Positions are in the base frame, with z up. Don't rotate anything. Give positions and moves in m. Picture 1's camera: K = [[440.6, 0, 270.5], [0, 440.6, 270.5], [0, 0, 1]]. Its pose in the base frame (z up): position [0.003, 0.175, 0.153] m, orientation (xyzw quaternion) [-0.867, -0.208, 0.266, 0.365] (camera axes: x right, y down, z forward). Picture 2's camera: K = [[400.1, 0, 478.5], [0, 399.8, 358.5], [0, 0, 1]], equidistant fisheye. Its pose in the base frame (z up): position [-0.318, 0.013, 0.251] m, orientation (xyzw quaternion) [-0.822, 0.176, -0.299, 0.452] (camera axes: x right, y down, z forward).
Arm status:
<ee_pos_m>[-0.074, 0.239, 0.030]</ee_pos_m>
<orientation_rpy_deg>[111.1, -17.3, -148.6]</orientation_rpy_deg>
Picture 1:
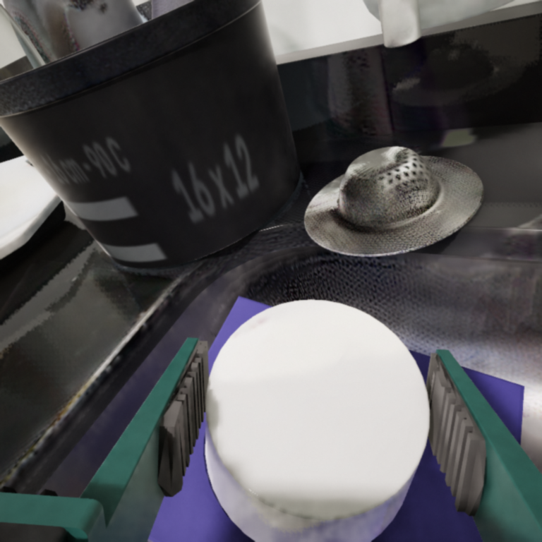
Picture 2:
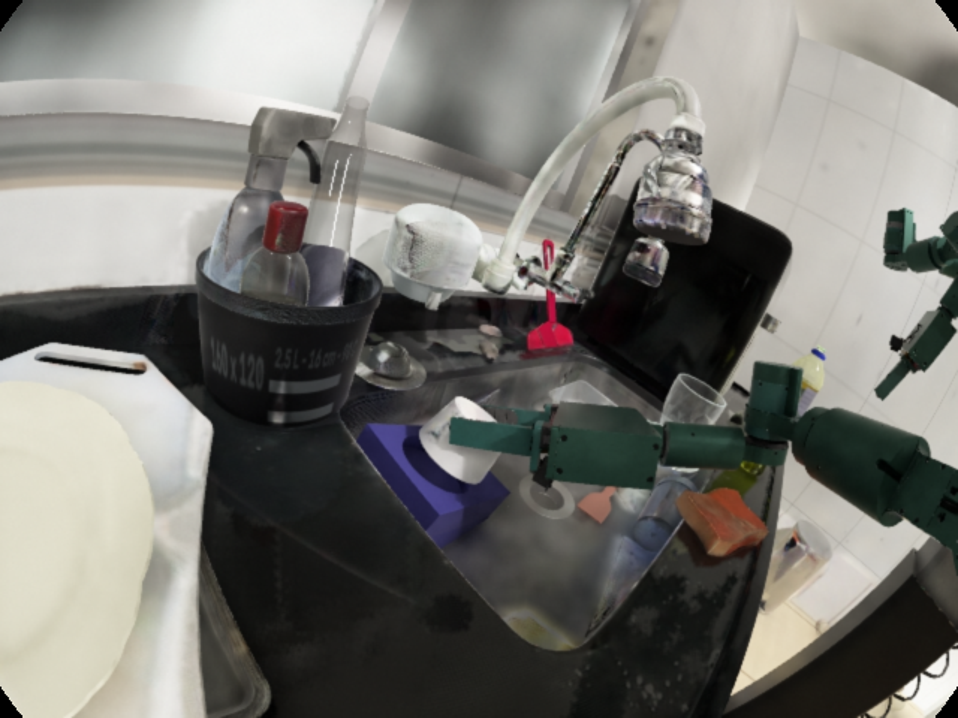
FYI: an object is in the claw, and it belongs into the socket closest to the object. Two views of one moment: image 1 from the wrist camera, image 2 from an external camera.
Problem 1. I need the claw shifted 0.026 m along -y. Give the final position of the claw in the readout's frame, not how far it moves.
[-0.074, 0.213, 0.030]
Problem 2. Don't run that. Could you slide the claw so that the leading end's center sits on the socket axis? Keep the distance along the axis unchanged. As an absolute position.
[-0.079, 0.242, 0.032]
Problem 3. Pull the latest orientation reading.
[111.1, -17.3, -148.6]
